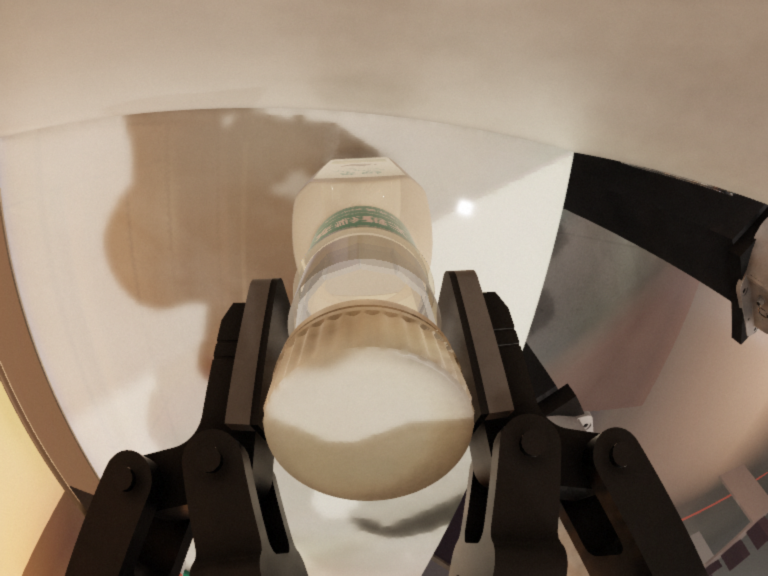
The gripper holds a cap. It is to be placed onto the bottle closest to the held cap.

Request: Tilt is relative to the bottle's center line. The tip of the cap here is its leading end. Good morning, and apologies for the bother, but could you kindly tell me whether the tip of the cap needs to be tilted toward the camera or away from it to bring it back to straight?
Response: Toward
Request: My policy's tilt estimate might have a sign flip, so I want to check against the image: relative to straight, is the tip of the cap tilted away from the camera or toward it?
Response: The tip is tilted away from the camera.
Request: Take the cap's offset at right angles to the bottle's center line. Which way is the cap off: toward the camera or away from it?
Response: Away from the camera, 6 mm.
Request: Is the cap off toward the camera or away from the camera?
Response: away from the camera
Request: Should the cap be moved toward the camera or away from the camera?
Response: toward the camera
